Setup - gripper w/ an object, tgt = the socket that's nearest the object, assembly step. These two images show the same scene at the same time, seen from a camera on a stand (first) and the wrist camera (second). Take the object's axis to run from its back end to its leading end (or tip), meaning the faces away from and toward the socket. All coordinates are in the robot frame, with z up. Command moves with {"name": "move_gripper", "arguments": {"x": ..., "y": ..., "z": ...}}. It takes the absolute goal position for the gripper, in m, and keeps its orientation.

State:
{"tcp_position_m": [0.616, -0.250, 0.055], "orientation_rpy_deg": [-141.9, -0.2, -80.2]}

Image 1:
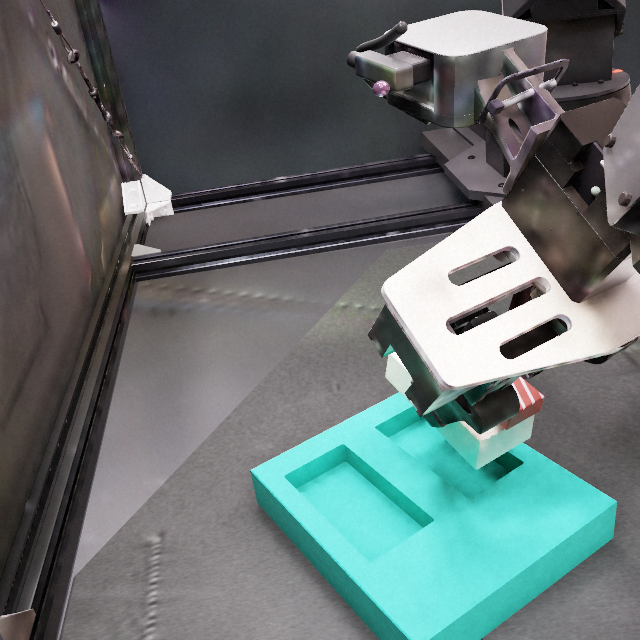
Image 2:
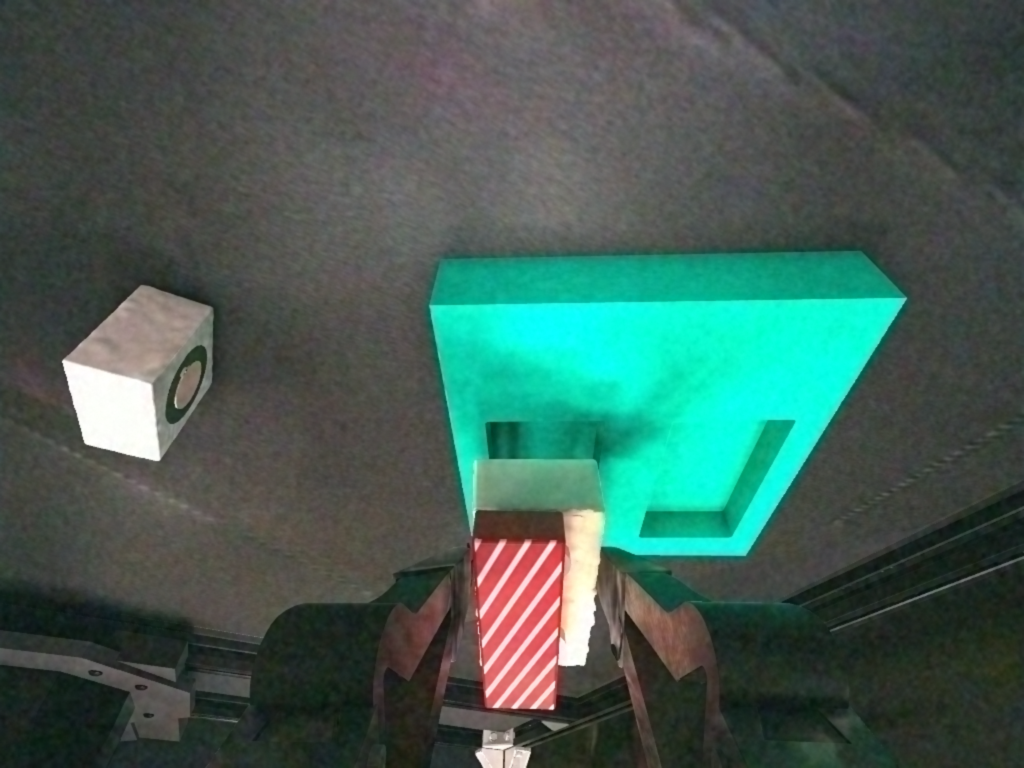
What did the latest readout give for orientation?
[-141.9, -0.2, -80.2]

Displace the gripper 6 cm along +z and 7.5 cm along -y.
{"name": "move_gripper", "arguments": {"x": 0.616, "y": -0.325, "z": 0.115}}
